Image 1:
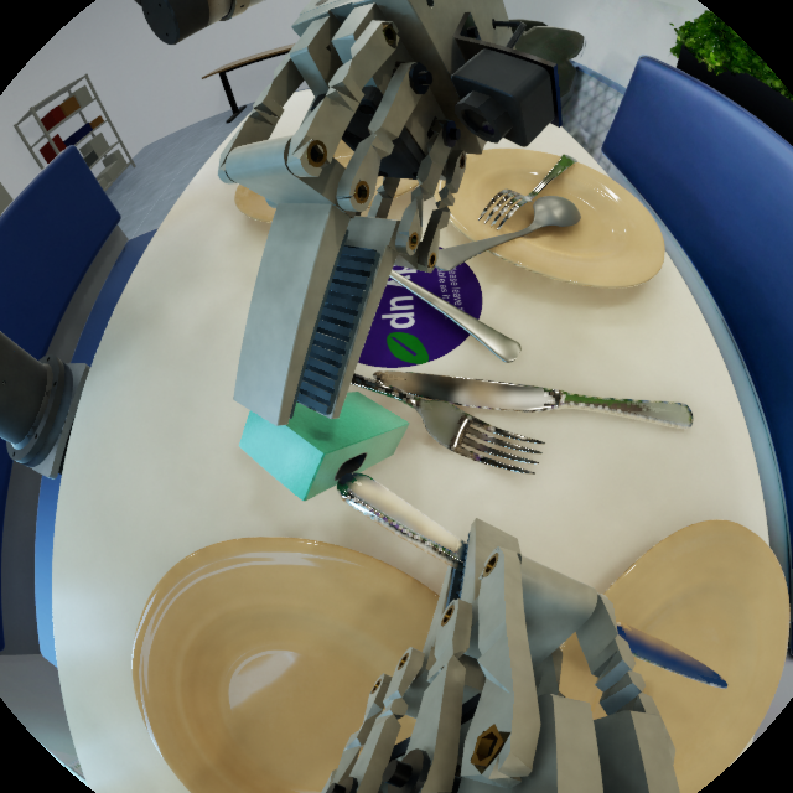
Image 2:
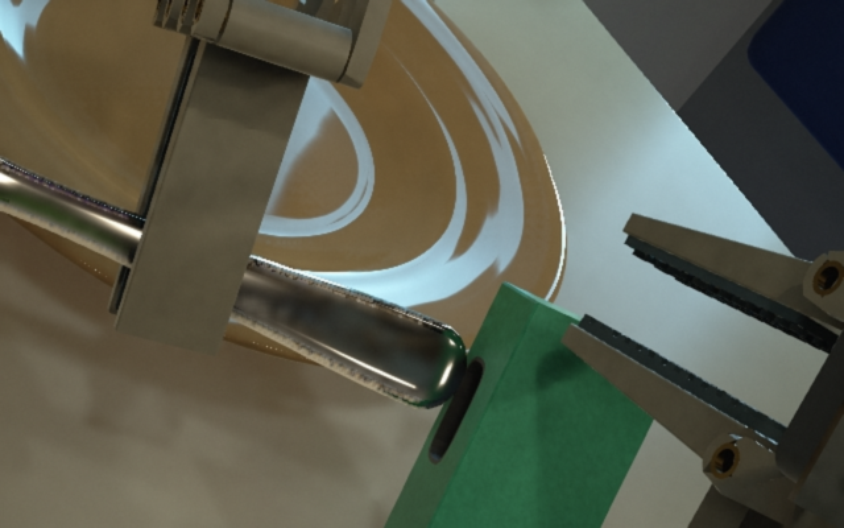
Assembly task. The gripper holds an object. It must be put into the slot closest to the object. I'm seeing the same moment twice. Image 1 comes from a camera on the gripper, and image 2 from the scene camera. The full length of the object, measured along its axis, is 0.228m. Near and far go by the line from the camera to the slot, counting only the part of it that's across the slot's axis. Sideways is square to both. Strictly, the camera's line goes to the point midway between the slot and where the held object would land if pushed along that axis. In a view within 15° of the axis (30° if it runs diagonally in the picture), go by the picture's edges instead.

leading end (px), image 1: (342, 477)
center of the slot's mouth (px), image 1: (352, 465)
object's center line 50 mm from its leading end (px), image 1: (448, 547)
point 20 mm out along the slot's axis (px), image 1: (391, 492)
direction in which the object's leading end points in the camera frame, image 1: [-0.82, -0.49, 0.29]
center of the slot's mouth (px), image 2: (456, 410)
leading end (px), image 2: (459, 378)
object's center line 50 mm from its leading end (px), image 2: (250, 290)
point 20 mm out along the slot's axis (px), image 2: (375, 376)
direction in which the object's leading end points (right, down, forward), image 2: [0.86, 0.39, 0.33]
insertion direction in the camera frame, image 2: [0.86, 0.39, 0.34]
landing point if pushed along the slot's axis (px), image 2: (463, 380)
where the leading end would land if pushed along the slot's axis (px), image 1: (341, 476)
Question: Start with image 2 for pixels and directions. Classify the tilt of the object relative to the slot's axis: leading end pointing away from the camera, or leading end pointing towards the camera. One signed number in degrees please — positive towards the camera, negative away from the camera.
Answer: 0
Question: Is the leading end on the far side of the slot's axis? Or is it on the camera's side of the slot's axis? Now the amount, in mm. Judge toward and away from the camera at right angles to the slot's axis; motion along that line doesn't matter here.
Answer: far side, 3.1 mm
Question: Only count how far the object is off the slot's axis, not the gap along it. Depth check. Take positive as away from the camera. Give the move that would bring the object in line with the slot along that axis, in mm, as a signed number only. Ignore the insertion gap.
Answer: -3.1
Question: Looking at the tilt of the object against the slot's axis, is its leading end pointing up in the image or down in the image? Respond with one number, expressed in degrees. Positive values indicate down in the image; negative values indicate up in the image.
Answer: 0
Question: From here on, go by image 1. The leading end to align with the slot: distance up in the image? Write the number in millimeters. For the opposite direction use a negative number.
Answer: 6.4
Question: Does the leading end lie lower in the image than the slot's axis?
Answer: yes
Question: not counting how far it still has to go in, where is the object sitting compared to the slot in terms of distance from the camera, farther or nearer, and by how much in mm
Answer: nearer, 3.4 mm
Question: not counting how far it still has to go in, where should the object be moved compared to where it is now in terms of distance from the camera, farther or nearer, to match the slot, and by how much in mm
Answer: farther, 3.4 mm
